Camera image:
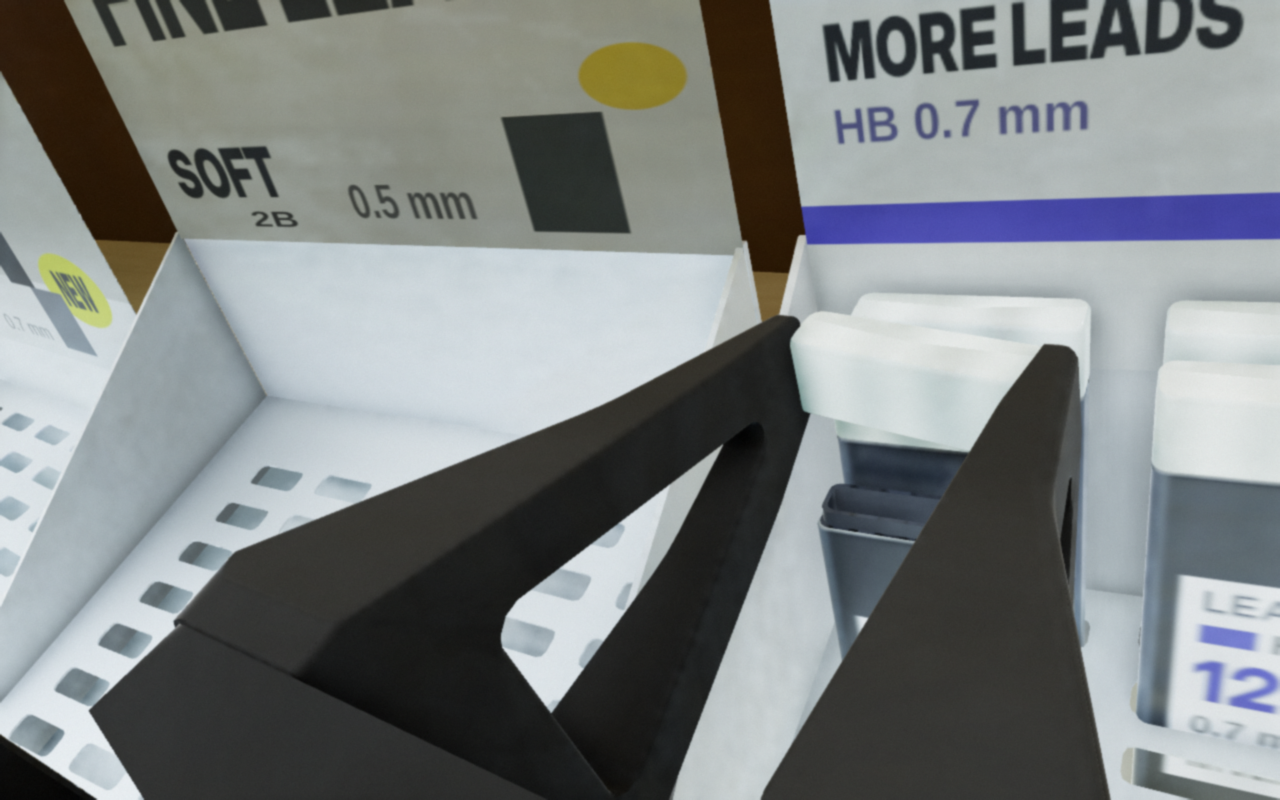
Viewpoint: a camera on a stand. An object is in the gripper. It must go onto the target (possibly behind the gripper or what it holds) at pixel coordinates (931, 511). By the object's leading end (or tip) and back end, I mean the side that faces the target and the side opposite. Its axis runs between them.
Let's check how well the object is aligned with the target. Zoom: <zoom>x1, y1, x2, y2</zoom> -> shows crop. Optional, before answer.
<zoom>700, 180, 1170, 650</zoom>
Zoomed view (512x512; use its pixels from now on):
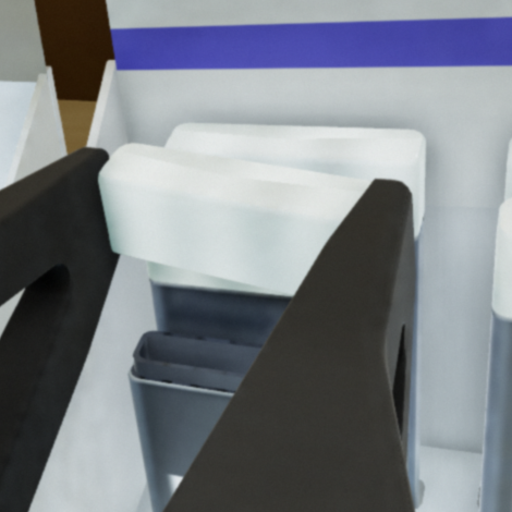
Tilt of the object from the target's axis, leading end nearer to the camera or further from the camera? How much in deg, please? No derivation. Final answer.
further, 1°
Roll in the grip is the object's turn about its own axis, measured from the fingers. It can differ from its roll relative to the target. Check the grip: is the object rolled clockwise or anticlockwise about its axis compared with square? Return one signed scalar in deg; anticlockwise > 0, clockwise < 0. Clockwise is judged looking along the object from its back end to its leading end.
-6
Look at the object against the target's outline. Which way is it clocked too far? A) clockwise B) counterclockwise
A
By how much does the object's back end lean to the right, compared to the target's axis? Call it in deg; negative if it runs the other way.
-2
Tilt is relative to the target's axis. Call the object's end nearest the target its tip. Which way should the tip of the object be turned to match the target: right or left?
Left
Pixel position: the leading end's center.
(238, 260)
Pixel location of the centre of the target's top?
(252, 360)
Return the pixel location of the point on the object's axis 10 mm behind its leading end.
(230, 190)
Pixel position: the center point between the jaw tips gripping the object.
(240, 202)
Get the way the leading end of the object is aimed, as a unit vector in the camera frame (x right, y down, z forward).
[0.25, 0.79, 0.55]
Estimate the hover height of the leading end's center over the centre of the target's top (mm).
15.9 mm
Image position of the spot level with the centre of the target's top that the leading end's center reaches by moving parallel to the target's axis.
(247, 360)
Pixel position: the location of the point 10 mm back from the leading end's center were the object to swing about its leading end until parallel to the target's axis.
(232, 189)
